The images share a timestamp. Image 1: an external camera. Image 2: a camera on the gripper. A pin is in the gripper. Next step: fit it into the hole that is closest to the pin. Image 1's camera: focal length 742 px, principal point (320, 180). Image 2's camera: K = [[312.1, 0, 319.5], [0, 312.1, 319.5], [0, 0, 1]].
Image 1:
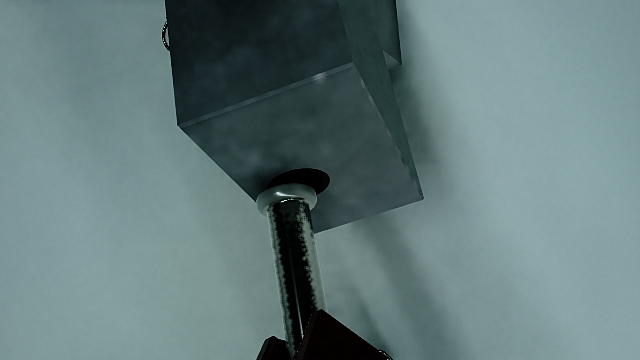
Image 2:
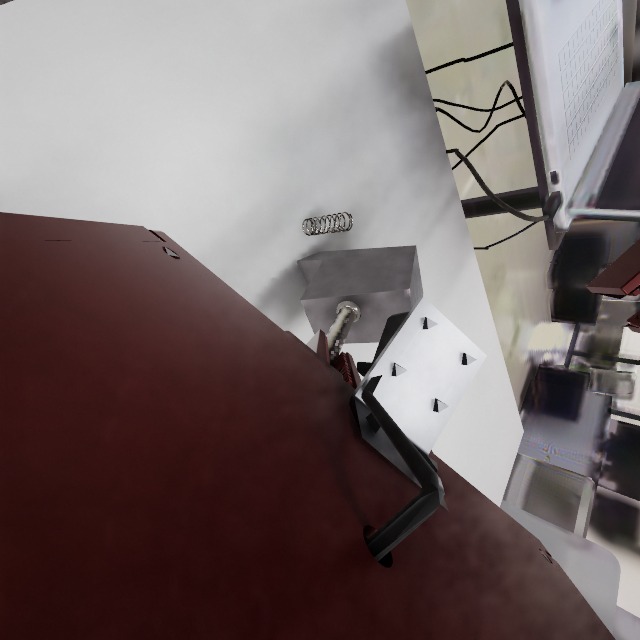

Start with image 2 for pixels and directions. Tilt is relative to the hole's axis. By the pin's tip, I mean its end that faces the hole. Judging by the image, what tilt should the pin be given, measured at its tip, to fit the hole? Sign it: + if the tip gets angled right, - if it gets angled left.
-4°
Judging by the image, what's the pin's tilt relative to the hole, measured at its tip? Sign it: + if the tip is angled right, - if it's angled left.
4°
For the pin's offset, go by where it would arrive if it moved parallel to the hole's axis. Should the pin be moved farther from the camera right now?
Yes
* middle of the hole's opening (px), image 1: (298, 185)
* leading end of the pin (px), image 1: (285, 195)
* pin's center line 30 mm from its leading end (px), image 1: (302, 299)
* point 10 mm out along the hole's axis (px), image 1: (304, 216)
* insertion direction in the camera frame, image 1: [-0.18, -0.86, 0.49]
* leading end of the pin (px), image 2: (349, 310)
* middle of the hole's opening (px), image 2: (348, 312)
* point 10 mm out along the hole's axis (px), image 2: (345, 321)
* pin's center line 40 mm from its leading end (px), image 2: (330, 349)
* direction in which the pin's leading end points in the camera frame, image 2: [0.35, -0.60, 0.72]
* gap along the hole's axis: 3.0 mm
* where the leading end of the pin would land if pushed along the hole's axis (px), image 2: (350, 308)
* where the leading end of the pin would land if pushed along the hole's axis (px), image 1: (284, 186)
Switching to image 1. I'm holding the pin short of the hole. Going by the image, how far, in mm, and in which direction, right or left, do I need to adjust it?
4.0 mm, right
